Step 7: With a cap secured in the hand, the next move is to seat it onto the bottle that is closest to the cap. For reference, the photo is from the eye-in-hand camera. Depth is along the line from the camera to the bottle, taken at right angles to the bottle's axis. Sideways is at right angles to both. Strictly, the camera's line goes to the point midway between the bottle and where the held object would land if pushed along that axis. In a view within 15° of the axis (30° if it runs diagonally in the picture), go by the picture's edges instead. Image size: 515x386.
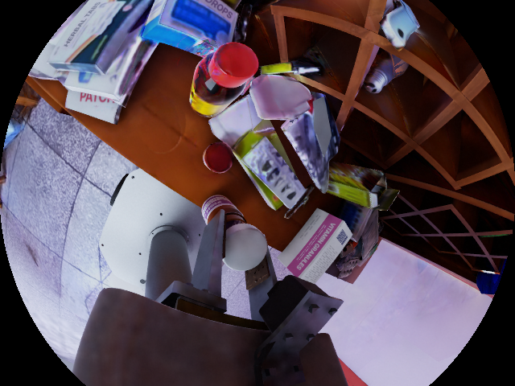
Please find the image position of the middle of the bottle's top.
[233, 234]
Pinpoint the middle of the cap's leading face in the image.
[241, 245]
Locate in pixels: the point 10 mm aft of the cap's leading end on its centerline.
[245, 250]
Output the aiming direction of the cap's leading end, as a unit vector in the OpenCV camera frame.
[-0.38, -0.15, 0.91]
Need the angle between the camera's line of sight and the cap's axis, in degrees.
31 degrees
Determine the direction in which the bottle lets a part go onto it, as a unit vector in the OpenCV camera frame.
[-0.43, -0.26, 0.87]
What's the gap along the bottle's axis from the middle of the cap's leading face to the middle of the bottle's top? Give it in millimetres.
18.7 mm
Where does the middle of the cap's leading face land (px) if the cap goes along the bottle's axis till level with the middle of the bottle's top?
[233, 234]
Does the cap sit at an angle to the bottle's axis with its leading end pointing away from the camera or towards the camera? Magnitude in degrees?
Away, 7 degrees
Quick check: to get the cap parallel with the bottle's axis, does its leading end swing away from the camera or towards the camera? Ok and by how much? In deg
Towards, 7 degrees
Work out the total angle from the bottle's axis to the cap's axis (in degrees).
8 degrees
